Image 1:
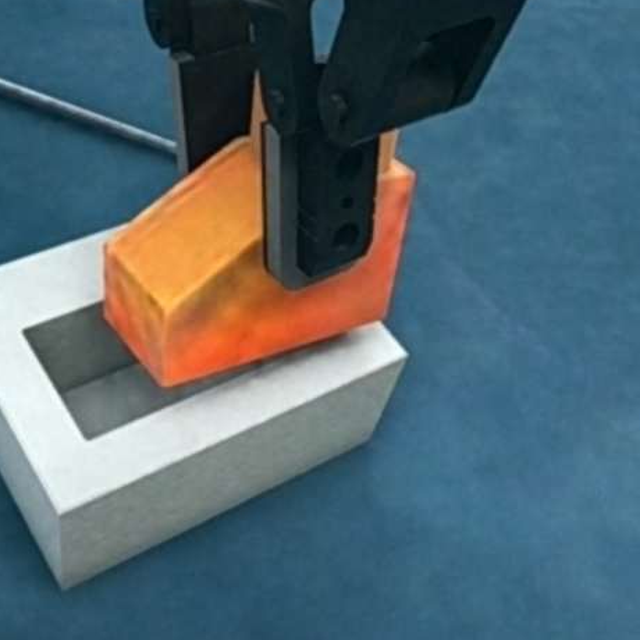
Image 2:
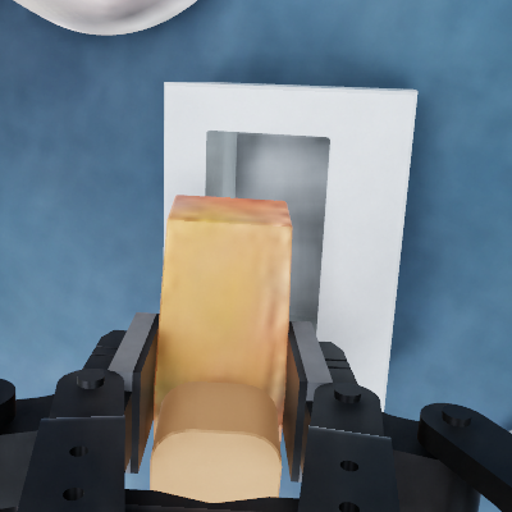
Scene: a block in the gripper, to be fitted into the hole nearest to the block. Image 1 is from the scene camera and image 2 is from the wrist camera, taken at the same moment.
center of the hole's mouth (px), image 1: [176, 334]
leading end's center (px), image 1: [247, 316]
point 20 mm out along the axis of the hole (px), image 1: [183, 281]
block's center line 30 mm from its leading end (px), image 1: [258, 205]
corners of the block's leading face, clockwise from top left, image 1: [102, 314], [315, 259], [386, 318], [162, 387]
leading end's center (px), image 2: [225, 300]
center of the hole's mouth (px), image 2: [261, 248]
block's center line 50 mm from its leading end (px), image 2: [219, 405]
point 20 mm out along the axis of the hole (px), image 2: [244, 267]
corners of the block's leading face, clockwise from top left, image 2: [174, 194], [287, 201], [269, 393], [169, 387]
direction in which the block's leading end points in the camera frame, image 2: [0.01, -0.35, 0.94]
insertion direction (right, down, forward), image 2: [0.26, -0.24, 0.93]
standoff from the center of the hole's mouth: 9 mm
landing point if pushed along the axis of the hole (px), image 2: [233, 290]
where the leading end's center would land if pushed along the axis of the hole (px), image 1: [242, 338]
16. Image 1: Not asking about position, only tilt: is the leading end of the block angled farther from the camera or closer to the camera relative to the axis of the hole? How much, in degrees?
closer, 15 degrees
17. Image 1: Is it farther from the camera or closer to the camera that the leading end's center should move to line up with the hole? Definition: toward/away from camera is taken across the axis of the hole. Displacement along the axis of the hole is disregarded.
closer
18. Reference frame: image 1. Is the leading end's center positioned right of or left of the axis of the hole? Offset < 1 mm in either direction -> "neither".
right
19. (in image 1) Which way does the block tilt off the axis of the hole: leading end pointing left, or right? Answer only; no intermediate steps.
right
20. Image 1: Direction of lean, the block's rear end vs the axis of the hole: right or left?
left
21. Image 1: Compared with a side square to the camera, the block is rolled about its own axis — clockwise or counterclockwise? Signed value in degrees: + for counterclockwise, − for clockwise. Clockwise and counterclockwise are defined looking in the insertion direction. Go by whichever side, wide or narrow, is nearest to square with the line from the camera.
35
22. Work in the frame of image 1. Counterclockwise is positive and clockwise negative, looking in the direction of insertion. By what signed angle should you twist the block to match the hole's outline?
+2°
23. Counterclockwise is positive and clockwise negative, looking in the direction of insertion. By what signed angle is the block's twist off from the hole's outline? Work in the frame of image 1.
-2°
